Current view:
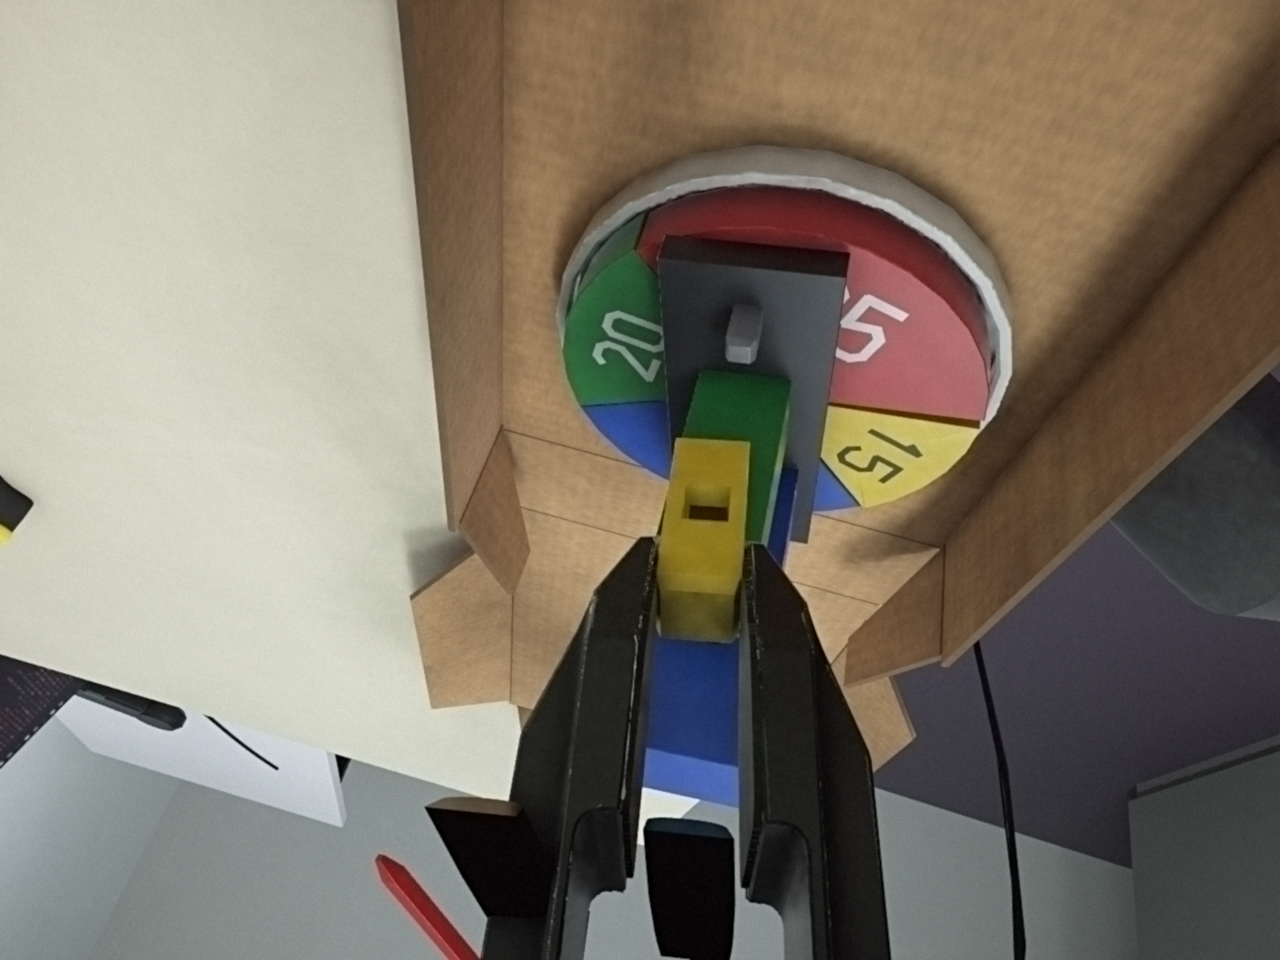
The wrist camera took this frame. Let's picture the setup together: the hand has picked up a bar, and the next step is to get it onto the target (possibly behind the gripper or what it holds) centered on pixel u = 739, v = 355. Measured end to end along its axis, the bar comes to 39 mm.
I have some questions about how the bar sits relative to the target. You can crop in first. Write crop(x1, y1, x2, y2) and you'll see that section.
crop(530, 240, 920, 630)
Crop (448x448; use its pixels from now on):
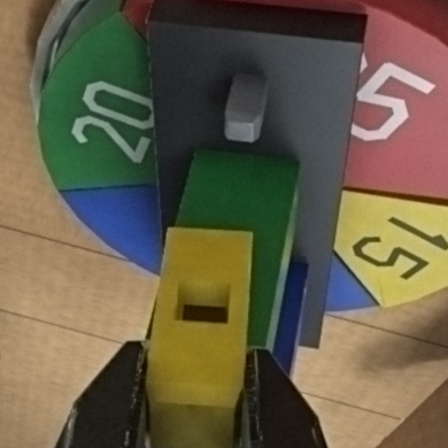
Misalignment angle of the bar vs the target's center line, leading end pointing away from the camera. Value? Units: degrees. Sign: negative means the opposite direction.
+15
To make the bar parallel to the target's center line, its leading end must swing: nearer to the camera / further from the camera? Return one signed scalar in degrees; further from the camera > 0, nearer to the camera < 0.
-15
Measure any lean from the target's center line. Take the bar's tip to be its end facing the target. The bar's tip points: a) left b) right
a
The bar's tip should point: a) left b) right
b
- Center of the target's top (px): x=240, y=132
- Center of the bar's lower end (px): x=209, y=261
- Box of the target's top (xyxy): [224, 119, 256, 144]
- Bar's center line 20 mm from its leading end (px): x=200, y=342
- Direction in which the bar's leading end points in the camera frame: [0.12, -0.64, 0.76]
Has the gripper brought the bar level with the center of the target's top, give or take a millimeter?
No
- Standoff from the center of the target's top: 30.8 mm
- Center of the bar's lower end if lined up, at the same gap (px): x=209, y=263
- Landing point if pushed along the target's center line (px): x=240, y=130
